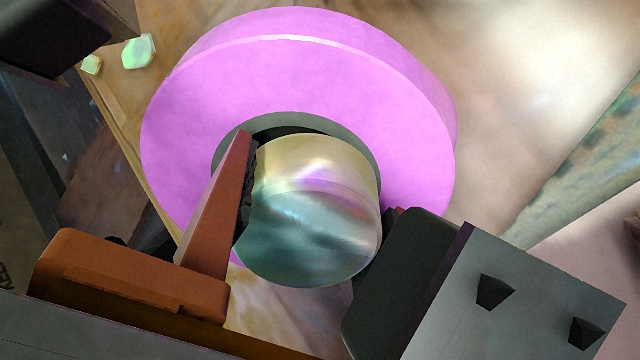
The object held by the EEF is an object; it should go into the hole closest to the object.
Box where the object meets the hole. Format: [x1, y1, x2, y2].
[150, 50, 440, 340]
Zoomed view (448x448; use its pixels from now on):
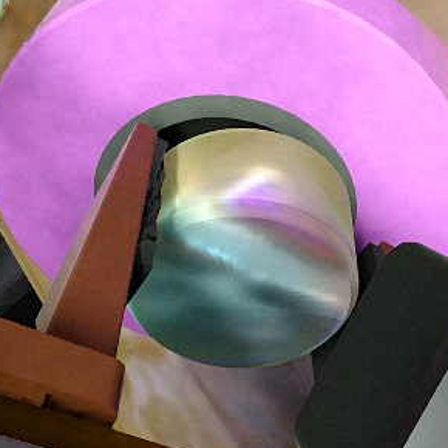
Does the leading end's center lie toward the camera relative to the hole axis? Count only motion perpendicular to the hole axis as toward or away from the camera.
Yes
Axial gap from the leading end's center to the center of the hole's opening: 3 mm
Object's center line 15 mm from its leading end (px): (240, 271)
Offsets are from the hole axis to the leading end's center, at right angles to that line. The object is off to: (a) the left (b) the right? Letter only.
b
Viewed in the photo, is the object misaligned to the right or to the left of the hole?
Right
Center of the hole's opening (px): (223, 212)
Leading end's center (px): (242, 220)
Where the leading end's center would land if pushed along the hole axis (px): (244, 210)
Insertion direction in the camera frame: [0.08, -0.65, 0.75]
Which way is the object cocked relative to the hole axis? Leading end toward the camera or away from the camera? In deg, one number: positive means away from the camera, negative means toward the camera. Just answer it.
1
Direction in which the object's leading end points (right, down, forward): [0.01, -0.65, 0.76]
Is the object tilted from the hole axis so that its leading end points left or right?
Left
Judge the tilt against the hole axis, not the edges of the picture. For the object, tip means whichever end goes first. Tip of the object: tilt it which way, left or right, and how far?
4° to the right
